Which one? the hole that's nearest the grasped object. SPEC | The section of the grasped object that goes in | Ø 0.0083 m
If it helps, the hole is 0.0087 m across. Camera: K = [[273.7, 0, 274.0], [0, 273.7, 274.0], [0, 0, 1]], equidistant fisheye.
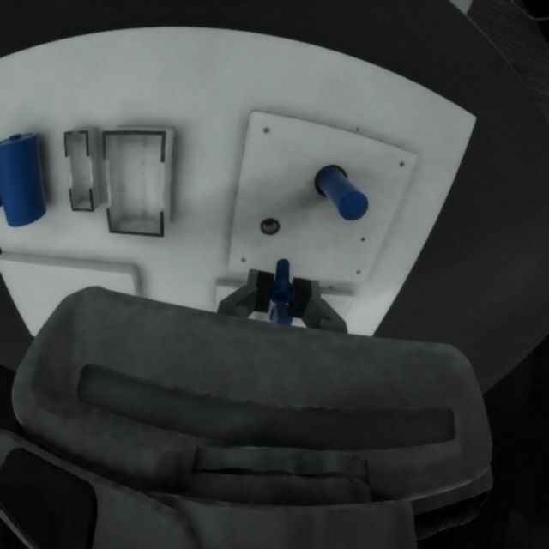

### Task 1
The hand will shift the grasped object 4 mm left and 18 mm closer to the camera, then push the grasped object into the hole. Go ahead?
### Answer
Not yet. Swing the grasped object's back end 10° right and 4° closer to the camera, pivoting on its leading end. Then make that move, and slide it straight in.
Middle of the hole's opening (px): (270, 226)
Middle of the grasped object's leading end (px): (283, 263)
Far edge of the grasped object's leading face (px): (284, 268)
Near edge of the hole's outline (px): (268, 220)
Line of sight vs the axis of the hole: 28°
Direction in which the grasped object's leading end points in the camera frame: [0.06, -0.69, 0.72]
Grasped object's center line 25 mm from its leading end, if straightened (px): (288, 289)
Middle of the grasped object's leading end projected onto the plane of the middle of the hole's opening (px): (279, 247)
